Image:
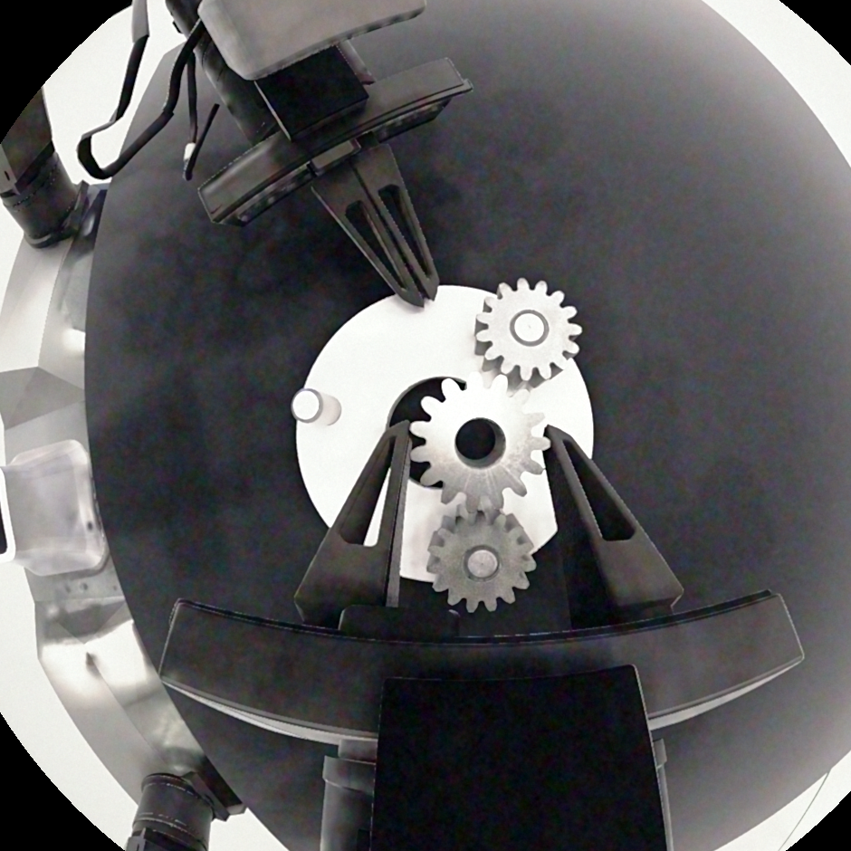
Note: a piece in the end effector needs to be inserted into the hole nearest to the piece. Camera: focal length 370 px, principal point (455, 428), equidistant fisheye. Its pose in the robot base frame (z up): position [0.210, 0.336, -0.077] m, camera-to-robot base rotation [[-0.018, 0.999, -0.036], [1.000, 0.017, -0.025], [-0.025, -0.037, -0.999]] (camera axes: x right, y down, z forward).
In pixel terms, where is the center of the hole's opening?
(441, 432)
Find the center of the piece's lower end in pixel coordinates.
(475, 439)
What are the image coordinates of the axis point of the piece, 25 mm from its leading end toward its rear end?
(479, 442)
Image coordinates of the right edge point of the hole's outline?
(498, 432)
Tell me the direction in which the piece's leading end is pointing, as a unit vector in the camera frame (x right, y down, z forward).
[-0.01, -0.01, 1.00]
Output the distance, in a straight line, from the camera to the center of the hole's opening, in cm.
16.1 cm
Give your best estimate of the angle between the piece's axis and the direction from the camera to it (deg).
4.0°
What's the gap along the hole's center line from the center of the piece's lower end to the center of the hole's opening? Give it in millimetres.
Can't tell exactly from nearly end-on: roughly 16 to 33 mm. A side view would help.
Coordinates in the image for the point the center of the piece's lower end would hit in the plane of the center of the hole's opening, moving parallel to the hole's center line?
(473, 439)
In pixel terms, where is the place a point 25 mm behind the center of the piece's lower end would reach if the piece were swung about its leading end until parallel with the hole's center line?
(477, 438)
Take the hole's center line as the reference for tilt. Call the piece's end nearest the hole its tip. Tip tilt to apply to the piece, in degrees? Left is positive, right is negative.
-1.7°
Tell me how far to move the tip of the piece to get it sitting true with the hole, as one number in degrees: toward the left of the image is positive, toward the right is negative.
-1.7°
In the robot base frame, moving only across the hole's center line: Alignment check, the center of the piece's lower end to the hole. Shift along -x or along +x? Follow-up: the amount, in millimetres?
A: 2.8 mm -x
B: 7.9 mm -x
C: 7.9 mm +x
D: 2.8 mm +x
A
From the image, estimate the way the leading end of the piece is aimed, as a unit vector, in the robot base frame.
[-0.04, -0.03, -1.00]
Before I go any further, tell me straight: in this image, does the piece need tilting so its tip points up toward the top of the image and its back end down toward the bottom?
No
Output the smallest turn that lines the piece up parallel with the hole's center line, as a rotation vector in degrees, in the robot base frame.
[2, -3, 0]
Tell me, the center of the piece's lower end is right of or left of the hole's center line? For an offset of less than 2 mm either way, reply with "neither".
right
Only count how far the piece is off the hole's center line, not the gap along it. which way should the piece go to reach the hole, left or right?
left
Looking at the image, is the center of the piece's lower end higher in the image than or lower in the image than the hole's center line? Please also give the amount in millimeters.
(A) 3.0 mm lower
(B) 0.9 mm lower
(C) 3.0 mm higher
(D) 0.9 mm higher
A
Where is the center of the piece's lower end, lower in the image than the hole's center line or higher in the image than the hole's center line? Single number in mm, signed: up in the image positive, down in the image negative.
-3.0
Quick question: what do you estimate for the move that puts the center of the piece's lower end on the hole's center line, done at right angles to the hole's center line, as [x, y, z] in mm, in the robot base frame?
[-2.8, -14.0, 0.0]
